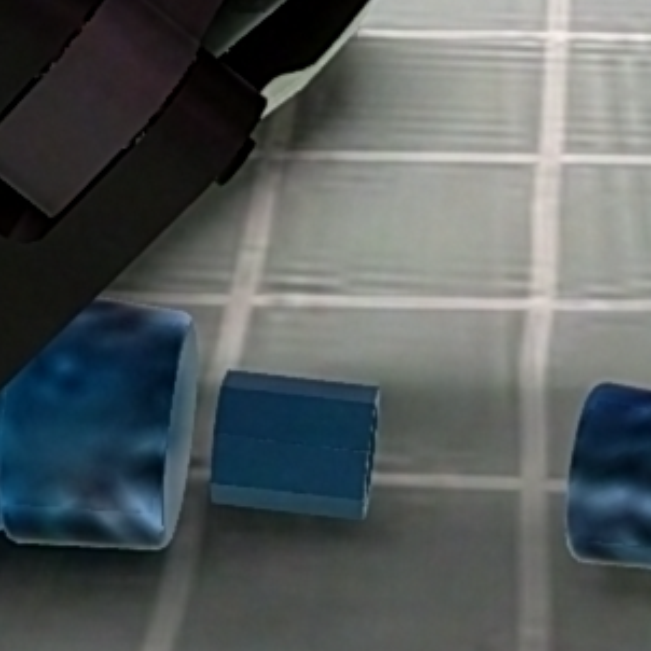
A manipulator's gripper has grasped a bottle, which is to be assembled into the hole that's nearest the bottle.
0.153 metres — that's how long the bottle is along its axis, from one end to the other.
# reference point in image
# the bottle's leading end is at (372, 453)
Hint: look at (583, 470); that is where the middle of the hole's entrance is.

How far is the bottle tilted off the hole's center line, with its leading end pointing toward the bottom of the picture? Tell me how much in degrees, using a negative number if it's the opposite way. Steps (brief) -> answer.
Leading end at (372, 453)
30 mm back along its center line: (100, 422)
If it were straight, that would be at (112, 418)
The difference has a component of 5.4 px toward the bottom of the picture
At about 9.05 px/mm, that's 5.4 / 9.05 = 0.6 mm
Its back end leans asin(0.6 / 30) = 1° that way, so its leading end points toward the top of the picture
Answer: -1

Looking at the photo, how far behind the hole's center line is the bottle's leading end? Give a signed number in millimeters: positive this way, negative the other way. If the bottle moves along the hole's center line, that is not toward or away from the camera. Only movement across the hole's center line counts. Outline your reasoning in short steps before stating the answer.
Leading end at (372, 453), hole at (583, 470)
Gap along the axis ≈ 24.9 mm
Pushed straight in, it lands at (595, 483)
Its miss has a component of 13.8 px away from the viewer
Scale that way ≈ 1.61 px/mm
Offset = 13.8 / 1.61 = 8.6 mm
Answer: 8.6

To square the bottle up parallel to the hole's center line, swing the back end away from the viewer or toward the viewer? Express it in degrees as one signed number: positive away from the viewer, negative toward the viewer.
10
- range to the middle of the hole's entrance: 35.8 cm
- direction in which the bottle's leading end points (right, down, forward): [0.99, 0.11, -0.06]
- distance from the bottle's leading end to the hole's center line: 8.7 mm
